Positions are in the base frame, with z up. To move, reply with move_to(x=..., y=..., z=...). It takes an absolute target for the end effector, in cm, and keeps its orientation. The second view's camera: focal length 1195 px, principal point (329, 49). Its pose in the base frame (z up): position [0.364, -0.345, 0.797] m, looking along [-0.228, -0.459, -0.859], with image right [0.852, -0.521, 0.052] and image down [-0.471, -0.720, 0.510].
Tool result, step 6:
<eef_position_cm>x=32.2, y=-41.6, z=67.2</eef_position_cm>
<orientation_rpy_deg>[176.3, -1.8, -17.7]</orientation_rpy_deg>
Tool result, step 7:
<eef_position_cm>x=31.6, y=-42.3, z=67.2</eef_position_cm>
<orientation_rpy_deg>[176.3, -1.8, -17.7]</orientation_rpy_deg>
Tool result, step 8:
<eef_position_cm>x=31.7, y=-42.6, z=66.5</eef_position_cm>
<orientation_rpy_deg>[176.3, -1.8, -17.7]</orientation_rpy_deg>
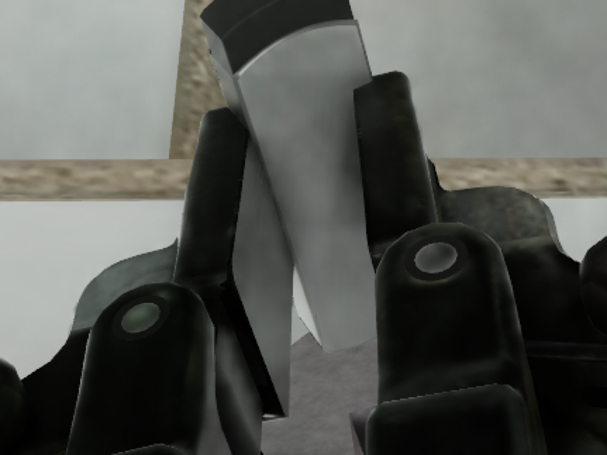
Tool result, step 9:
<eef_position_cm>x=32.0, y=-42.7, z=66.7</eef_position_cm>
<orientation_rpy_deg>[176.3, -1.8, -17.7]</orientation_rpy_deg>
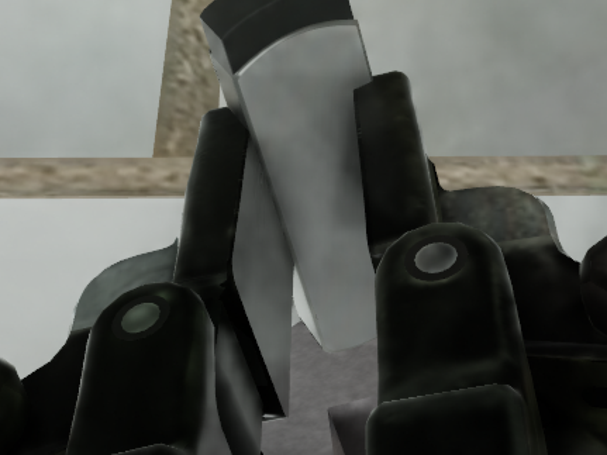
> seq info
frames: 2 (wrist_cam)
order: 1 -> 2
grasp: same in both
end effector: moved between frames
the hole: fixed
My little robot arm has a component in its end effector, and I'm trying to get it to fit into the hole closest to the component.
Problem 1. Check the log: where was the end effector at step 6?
x=32.2, y=-41.6, z=67.2
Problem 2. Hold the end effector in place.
move_to(x=32.0, y=-42.7, z=66.7)
